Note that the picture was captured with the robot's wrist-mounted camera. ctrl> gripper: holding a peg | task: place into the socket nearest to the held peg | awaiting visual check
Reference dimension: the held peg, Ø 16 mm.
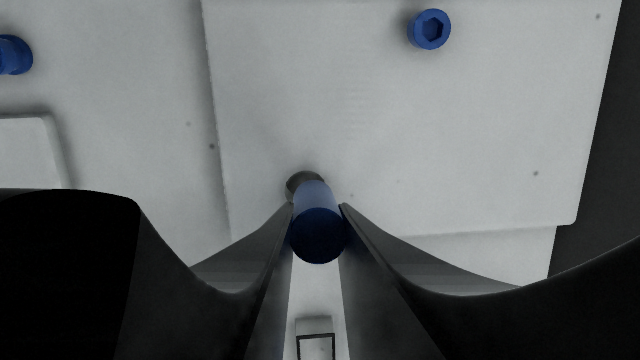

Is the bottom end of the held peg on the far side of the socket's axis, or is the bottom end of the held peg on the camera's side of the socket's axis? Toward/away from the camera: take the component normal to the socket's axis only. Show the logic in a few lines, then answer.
Leading end at (313, 199), socket at (305, 190)
Gap along the axis ≈ 4.6 mm
Pushed straight in, it lands at (312, 195)
Its miss has a component of 5.4 px away from the camera
Scale that way ≈ 2.3 px/mm
Offset = 5.4 / 2.3 = 2.3 mm
Final answer: Far side
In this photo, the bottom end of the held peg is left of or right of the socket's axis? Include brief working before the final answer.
Leading end at (313, 199), socket at (305, 190)
Gap along the axis ≈ 4.6 mm
Pushed straight in, it lands at (312, 195)
Its miss has a component of 6.4 px right
Scale that way ≈ 2.48 px/mm
Offset = 6.4 / 2.48 = 2.6 mm
Final answer: Right
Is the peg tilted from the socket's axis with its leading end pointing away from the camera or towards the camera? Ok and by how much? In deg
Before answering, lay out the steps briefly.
If it were straight, the peg would be seen about 23° from end-on
It's seen about 12° from end-on
Its tail end leans 23 - 12 = 11° towards the camera, so its leading end points away from the camera
Final answer: Away, 11°
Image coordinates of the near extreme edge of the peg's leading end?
(310, 179)
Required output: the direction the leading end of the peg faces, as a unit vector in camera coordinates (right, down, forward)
[-0.04, -0.15, 0.99]
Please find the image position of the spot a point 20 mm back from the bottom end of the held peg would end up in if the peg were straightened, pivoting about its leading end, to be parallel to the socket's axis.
(317, 221)
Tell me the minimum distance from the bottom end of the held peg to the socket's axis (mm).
3.5 mm
